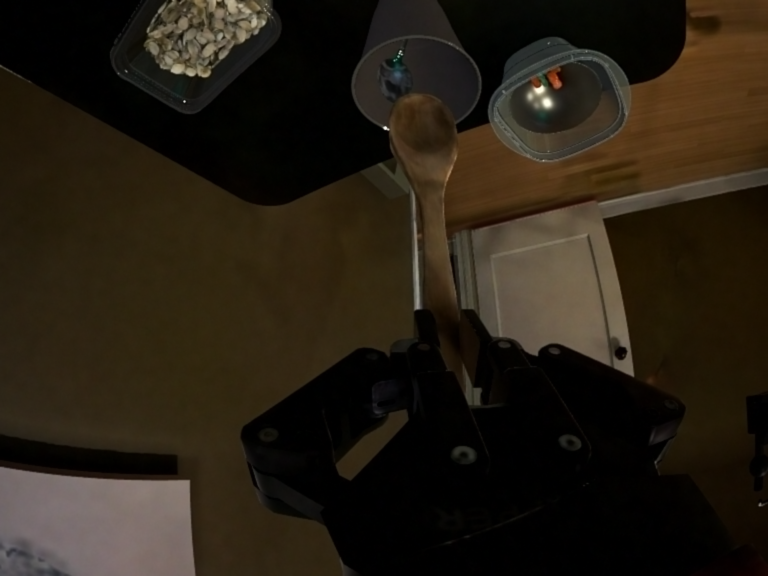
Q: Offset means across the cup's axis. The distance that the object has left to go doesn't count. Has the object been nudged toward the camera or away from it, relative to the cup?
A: Away from it
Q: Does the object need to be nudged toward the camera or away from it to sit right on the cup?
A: Toward it
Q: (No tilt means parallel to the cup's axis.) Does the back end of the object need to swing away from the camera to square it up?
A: Yes
